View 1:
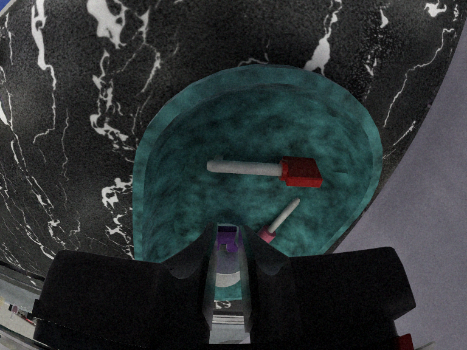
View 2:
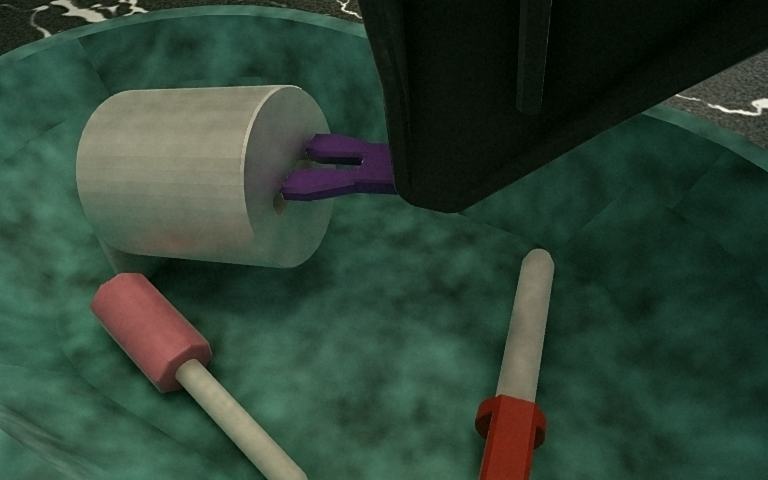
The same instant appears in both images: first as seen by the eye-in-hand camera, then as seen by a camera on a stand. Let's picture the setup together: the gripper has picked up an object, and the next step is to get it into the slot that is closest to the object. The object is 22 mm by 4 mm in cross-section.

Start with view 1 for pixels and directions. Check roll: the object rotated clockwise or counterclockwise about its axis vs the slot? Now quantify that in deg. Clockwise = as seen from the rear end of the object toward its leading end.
Counterclockwise, 1°

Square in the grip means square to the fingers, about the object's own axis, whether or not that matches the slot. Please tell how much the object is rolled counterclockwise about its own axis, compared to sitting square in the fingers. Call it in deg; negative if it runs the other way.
1

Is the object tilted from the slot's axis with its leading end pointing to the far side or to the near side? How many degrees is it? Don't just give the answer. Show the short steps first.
Leading end at (222, 250)
30 mm back along its center line: (224, 233)
If it were straight, that would be at (225, 234)
The difference has a component of 0.6 px to the far side
At about 1.41 px/mm, that's 0.6 / 1.41 = 0.4 mm
Its rear end leans asin(0.4 / 30) = 1° that way, so its leading end points to the near side
So: Near side, 1°

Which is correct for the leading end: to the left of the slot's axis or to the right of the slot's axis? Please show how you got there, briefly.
Leading end at (222, 250), slot at (225, 247)
Gap along the axis ≈ 0.5 mm
Pushed straight in, it lands at (222, 250)
Its miss has a component of 2.2 px left
Scale that way ≈ 1.33 px/mm
Offset = 2.2 / 1.33 = 1.7 mm
So: Left

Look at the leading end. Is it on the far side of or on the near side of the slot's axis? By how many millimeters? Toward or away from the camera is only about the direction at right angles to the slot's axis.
Near side, 2.4 mm

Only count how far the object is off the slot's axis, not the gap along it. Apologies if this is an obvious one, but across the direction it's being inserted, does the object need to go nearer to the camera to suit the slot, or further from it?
further

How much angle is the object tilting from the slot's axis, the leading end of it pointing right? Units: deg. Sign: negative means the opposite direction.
1
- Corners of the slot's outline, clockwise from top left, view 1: (210, 244), (240, 245), (240, 251), (210, 250)
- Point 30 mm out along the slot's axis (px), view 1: (228, 231)
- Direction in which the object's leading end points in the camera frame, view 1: [-0.08, 0.63, 0.77]
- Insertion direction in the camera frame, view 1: [-0.09, 0.62, 0.78]
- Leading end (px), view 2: (298, 165)
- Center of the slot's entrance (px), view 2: (295, 178)
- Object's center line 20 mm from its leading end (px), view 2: (377, 168)
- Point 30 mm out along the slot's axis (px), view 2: (416, 181)
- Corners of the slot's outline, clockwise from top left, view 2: (312, 141), (317, 157), (278, 218), (271, 201)
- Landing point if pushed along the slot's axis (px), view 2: (296, 165)

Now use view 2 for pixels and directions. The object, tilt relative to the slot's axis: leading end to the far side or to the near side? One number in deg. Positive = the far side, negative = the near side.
-1
